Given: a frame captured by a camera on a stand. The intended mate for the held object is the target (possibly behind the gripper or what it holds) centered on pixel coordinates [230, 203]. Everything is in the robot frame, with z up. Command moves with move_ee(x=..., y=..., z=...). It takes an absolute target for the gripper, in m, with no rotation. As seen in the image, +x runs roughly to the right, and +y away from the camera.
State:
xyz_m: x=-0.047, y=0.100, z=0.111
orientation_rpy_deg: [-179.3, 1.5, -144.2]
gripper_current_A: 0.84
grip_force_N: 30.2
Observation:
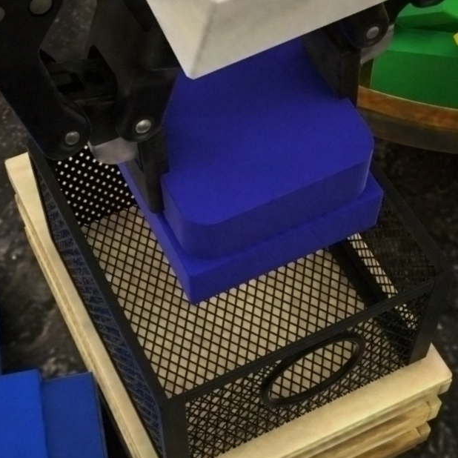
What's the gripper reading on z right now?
0.111
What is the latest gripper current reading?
0.84 A
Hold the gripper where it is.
move_ee(x=-0.047, y=0.100, z=0.111)
